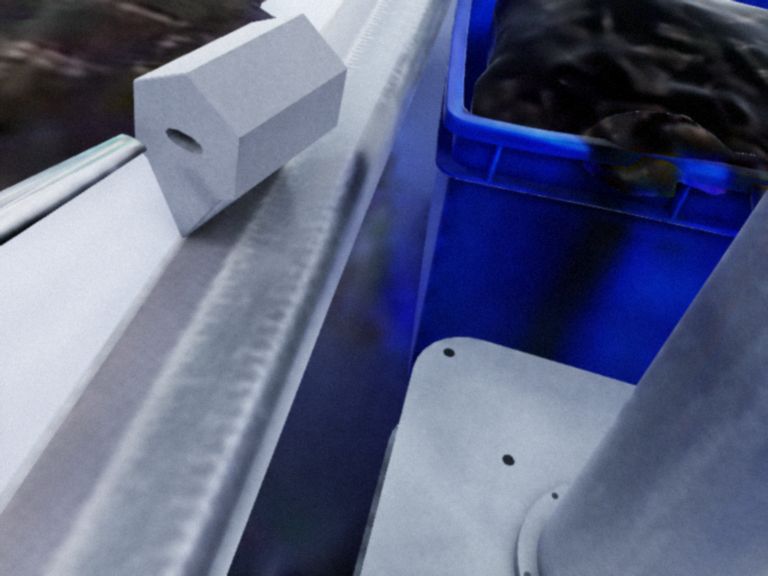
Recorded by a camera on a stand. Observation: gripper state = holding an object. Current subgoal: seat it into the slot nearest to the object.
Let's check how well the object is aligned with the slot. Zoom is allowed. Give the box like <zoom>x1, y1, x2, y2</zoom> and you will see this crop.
<zoom>0, 20, 280, 300</zoom>
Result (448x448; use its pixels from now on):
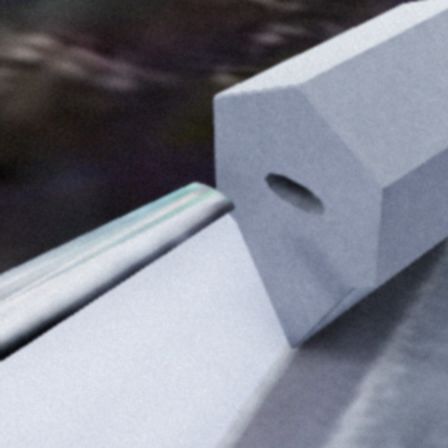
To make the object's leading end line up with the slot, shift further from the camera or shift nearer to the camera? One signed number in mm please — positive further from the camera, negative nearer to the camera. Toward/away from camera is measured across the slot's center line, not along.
-5.5
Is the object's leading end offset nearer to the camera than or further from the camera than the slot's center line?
Further
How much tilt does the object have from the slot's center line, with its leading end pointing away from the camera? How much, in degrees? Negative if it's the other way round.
4
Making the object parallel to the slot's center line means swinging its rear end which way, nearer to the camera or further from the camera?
Further
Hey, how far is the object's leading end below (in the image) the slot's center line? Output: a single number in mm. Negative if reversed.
-5.3
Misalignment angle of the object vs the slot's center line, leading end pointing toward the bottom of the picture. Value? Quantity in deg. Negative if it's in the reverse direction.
0
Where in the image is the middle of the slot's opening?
[295, 194]
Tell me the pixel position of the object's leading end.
[216, 194]
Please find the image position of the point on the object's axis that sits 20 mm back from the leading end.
[110, 253]
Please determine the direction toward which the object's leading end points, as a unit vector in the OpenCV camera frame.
[0.44, -0.52, 0.74]
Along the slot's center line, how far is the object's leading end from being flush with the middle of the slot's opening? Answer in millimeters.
7.3 mm
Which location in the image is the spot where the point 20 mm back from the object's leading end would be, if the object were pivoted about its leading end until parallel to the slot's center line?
[105, 257]
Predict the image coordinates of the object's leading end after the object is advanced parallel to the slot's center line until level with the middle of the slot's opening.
[253, 173]
